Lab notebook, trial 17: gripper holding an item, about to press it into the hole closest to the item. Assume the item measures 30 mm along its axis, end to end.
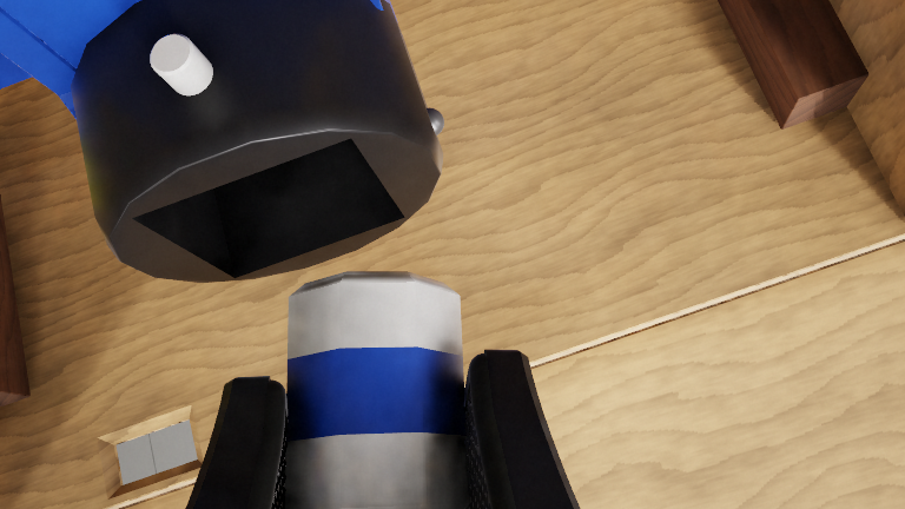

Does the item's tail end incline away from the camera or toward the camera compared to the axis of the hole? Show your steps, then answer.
If it were straight, the item would be seen about 73° from end-on
It's seen about 75° from end-on
Its tail end leans 75 - 73 = 2° away from the camera, so its leading end points toward the camera
=> away
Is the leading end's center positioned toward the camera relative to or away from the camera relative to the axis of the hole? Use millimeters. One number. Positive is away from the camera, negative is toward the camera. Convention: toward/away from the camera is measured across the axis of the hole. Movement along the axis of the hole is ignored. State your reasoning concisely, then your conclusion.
Leading end at [373, 290], hole at [285, 217]
Gap along the axis ≈ 12.7 mm
Pushed straight in, it lands at [349, 206]
Its miss has a component of 5.7 px away from the camera
Scale that way ≈ 2.87 px/mm
Offset = 5.7 / 2.87 = 2.0 mm
=> 2.0
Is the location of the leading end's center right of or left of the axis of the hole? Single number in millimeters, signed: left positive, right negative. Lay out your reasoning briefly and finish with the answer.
Leading end at [373, 290], hole at [285, 217]
Gap along the axis ≈ 12.7 mm
Pushed straight in, it lands at [349, 206]
Its miss has a component of 64.7 px right
Scale that way ≈ 7.34 px/mm
Offset = 64.7 / 7.34 = 8.8 mm
=> -8.8
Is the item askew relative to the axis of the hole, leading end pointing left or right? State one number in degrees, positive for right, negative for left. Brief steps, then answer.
Leading end at [373, 290]
20 mm back along its center line: [376, 442]
If it were straight, that would be at [416, 434]
The difference has a component of 40.7 px left
At about 7.92 px/mm, that's 40.7 / 7.92 = 5.1 mm
Its tail end leans asin(5.1 / 20) = 15° that way, so its leading end points right
=> 15
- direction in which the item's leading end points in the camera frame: [-0.04, -0.95, 0.30]
